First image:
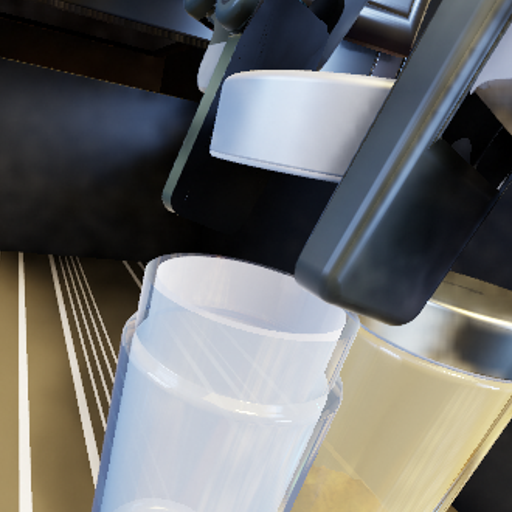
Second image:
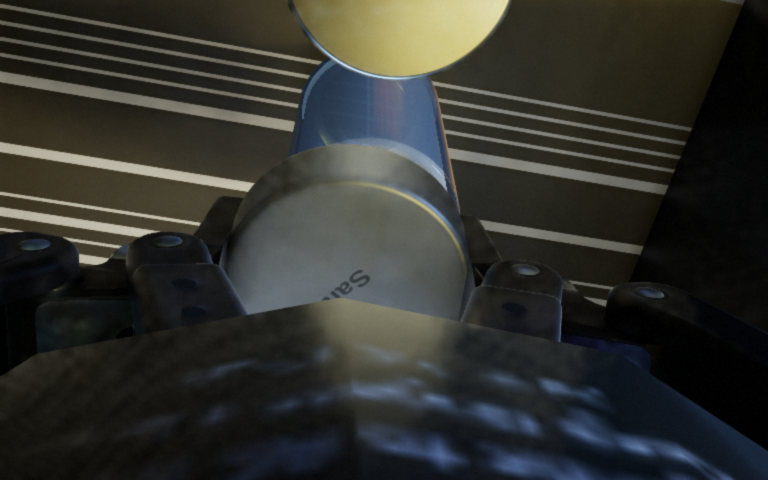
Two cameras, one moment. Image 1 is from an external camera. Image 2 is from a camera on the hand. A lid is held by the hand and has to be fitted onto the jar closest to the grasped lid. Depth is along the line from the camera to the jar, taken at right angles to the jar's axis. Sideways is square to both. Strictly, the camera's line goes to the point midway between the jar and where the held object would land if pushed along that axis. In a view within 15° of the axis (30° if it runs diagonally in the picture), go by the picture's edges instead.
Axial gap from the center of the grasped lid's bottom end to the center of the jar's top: 32.8 mm
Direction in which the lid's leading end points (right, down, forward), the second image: [-0.01, -0.53, 0.85]
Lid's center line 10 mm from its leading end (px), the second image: [347, 278]
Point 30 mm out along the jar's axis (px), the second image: [368, 301]
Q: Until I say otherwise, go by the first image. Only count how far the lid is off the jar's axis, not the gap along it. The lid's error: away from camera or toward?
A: Away from the camera.
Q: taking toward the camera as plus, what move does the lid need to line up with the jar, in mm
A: +12.9 mm
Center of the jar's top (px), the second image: [368, 227]
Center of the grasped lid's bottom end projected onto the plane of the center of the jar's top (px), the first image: [272, 327]
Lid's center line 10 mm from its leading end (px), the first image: [344, 115]
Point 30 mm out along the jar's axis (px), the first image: [279, 185]
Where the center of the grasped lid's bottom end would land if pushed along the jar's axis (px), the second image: [352, 172]
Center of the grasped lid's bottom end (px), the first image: [325, 174]
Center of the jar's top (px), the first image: [232, 340]
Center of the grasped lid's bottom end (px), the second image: [349, 248]
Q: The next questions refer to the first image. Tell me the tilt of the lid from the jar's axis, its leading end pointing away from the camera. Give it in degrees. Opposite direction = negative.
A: 1
